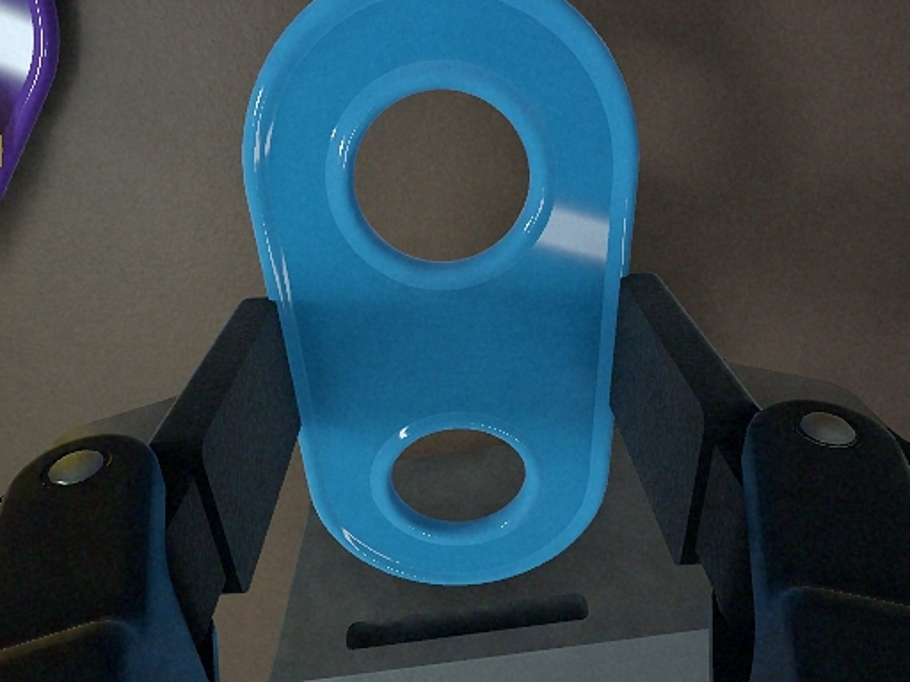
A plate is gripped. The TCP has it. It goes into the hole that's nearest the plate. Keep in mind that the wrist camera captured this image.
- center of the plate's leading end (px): [465, 579]
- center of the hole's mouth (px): [465, 620]
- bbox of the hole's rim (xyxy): [343, 591, 591, 651]
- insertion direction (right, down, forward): [0.16, 0.86, 0.49]
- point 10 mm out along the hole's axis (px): [457, 587]
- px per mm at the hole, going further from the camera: 4.3
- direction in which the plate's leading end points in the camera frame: [0.05, 0.86, 0.50]
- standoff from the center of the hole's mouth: 0.0112 m
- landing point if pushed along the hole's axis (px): [473, 616]
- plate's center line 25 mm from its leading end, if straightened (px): [443, 483]
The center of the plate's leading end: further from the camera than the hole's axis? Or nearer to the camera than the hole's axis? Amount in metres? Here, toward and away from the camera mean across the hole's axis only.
0.0005 m further
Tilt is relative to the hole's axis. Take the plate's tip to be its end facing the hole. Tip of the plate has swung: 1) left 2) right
1
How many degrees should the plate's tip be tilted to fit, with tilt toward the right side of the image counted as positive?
6°
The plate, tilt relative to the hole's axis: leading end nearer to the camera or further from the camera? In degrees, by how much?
1° further
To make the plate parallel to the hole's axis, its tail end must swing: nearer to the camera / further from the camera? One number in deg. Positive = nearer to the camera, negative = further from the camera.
-1
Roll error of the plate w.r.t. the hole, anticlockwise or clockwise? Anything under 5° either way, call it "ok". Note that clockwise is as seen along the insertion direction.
ok
